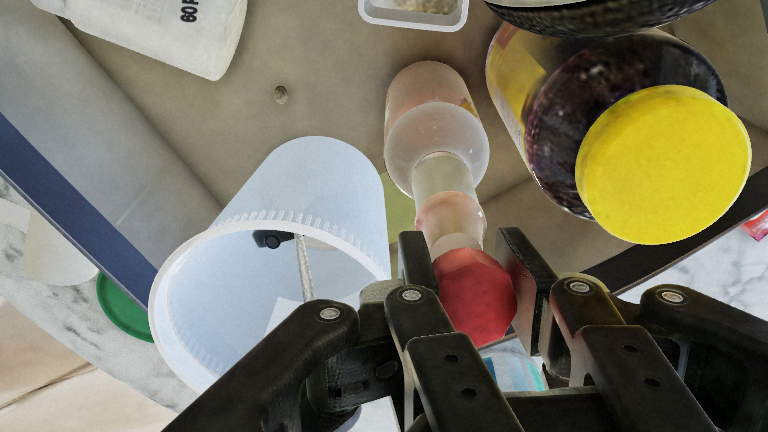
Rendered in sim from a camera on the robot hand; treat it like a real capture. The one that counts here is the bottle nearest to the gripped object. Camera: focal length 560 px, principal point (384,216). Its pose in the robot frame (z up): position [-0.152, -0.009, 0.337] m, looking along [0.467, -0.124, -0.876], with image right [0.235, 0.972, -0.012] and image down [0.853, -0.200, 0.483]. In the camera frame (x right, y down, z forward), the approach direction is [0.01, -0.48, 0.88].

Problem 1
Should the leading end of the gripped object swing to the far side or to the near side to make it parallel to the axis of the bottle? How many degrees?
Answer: Near side, 13.4°

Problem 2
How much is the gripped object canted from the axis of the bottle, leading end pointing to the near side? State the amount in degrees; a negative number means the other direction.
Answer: -13.4

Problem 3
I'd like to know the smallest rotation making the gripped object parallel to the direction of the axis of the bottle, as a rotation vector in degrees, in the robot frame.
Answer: [8, 13, 0]

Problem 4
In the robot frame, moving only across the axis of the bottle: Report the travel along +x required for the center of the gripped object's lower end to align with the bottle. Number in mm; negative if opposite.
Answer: 5.3

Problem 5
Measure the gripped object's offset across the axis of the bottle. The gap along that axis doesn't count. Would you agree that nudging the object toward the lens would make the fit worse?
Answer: Yes

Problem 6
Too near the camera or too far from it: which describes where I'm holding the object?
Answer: Too near the camera.

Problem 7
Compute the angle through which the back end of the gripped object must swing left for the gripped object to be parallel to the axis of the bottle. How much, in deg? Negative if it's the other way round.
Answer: 7.7

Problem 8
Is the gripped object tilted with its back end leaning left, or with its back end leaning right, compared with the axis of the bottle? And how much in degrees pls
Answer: Right, 7.7°

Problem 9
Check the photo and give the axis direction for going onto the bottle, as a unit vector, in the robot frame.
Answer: [0.00, 0.00, -1.00]
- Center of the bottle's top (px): (456,255)
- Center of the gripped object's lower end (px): (462,287)
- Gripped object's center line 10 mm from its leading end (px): (470,300)
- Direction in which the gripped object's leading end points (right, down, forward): [-0.07, -0.24, 0.97]
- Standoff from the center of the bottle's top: 25.2 mm
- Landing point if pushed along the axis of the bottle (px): (454,242)
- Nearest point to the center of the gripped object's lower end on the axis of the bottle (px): (464,301)
